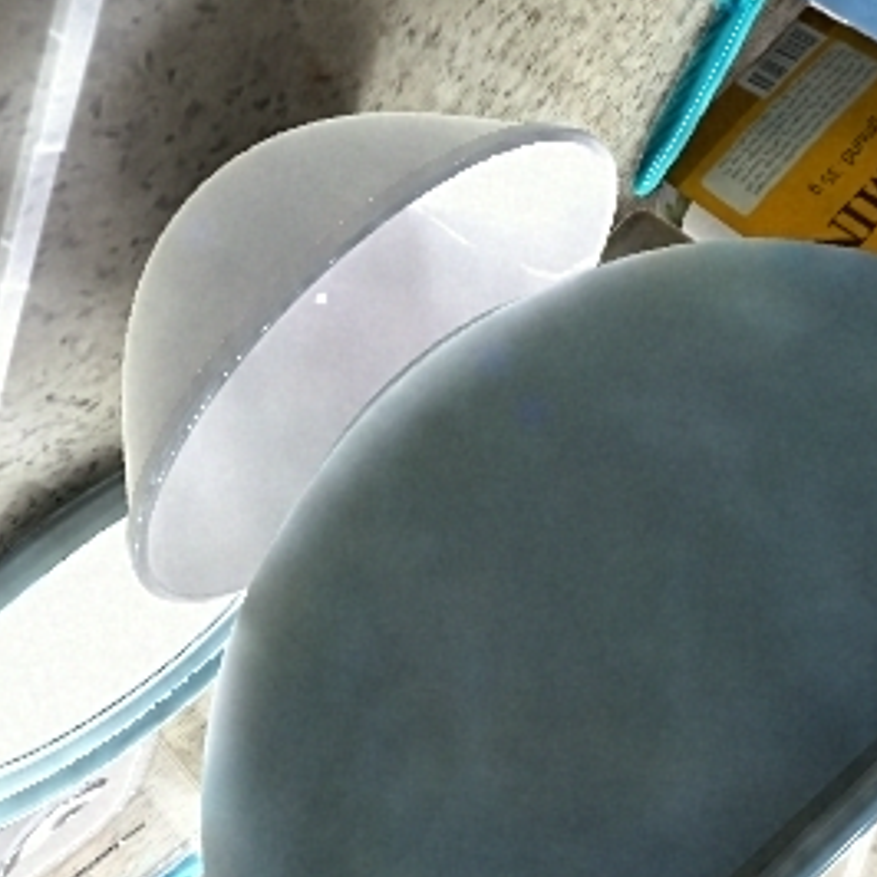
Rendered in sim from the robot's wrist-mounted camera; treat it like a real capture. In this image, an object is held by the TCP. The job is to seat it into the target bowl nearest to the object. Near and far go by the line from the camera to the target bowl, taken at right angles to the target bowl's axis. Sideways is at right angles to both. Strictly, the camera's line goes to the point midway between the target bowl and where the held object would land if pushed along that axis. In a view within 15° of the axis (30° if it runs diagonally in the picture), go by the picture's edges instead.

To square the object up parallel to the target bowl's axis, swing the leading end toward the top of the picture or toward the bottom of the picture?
down
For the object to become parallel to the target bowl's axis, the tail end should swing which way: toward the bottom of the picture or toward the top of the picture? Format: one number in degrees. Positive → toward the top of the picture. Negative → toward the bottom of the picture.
4
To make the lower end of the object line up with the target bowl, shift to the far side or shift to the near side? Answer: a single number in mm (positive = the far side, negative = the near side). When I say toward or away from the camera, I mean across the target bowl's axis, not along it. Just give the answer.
5
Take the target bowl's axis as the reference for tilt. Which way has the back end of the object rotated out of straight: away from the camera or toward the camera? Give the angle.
Toward the camera, 11°
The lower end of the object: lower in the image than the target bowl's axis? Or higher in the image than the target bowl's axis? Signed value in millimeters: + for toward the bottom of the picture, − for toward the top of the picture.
-1
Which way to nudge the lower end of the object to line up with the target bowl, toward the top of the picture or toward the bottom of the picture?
down
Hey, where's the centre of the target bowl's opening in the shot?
(401, 384)
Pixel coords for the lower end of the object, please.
(472, 447)
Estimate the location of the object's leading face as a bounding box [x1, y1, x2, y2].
[290, 281, 628, 591]
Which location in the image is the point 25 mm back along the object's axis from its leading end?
(554, 543)
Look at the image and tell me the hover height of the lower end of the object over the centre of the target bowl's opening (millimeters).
22
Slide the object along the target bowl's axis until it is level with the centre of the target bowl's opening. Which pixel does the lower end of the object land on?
(399, 374)
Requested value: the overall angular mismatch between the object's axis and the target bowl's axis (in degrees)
12
